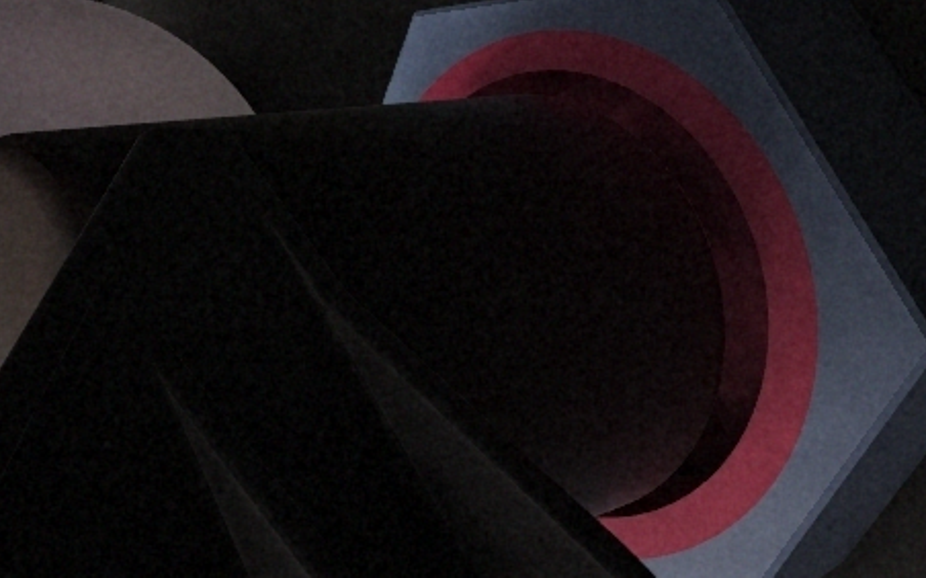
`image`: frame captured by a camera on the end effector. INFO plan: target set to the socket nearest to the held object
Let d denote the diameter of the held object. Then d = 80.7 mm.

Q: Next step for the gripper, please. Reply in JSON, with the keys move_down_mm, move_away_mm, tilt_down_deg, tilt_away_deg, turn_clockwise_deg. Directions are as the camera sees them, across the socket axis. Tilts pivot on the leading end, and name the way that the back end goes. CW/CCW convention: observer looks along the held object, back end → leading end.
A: {"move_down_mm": -0.8, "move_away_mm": -3.8, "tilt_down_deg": 1, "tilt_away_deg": 1, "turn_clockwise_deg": 0}
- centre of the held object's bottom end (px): [527, 300]
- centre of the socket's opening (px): [546, 291]
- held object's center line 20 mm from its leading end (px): [459, 315]
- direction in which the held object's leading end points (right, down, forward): [0.78, -0.05, 0.62]
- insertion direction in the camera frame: [0.79, -0.07, 0.61]
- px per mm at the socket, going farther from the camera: 4.1
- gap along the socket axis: 0.002 m
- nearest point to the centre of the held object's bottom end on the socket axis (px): [541, 293]
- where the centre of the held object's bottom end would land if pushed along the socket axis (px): [532, 299]
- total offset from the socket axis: 0.004 m
